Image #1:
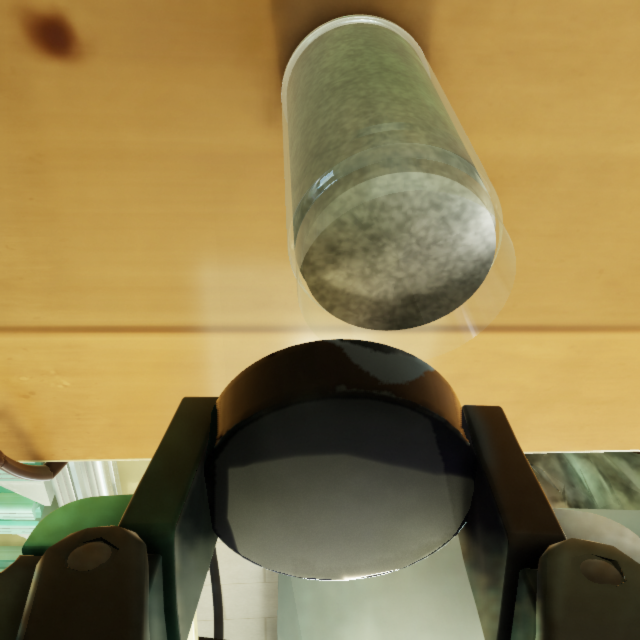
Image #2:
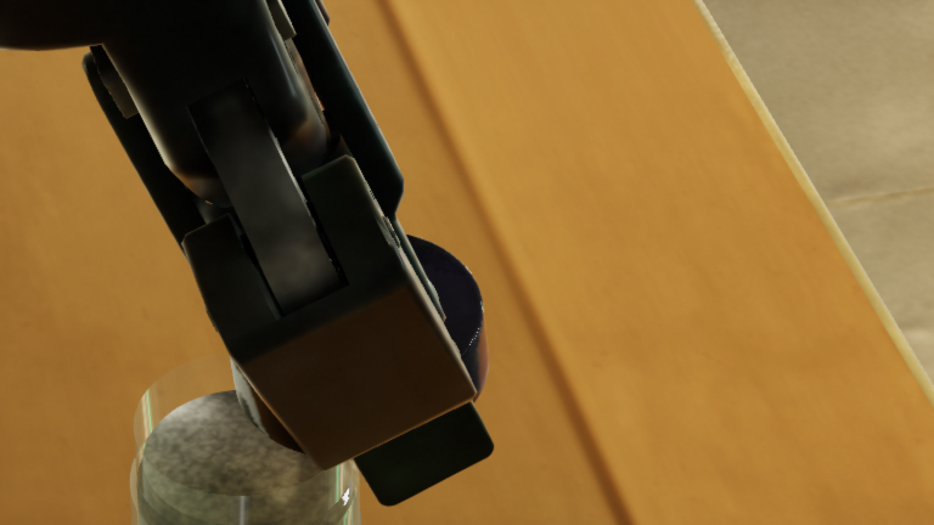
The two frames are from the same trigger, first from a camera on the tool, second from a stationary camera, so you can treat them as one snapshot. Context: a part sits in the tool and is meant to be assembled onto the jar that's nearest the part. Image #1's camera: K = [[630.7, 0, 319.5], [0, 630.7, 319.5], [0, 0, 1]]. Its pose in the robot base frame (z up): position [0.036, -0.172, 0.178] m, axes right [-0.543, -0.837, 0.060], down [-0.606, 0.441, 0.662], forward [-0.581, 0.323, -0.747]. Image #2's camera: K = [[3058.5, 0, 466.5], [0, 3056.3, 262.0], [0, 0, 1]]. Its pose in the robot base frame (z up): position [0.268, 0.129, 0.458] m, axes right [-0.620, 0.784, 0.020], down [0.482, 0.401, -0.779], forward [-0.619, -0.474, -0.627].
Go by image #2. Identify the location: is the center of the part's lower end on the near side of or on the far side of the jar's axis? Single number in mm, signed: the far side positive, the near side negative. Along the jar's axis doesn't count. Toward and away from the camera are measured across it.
-8.3
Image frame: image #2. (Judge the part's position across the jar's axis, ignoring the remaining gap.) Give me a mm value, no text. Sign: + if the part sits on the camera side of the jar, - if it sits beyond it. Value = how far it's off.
8.3
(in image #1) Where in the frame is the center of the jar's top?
(399, 259)
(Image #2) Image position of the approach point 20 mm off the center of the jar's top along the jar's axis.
(240, 372)
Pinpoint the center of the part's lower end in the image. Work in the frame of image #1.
(336, 440)
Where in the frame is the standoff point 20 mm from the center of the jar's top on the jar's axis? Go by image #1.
(417, 330)
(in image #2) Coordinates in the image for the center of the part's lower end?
(362, 368)
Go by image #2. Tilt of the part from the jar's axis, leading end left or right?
Right
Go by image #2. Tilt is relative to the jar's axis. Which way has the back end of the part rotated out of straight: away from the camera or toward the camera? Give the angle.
Toward the camera, 4°
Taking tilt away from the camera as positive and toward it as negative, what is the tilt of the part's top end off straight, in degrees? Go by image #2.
-4°
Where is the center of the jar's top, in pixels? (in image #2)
(243, 455)
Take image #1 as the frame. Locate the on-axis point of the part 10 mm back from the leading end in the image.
(339, 485)
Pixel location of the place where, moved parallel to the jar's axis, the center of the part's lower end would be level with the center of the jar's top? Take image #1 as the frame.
(325, 333)
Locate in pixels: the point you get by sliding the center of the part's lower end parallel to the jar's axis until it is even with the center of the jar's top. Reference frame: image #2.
(362, 484)
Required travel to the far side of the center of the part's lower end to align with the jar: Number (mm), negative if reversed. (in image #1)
-15.7
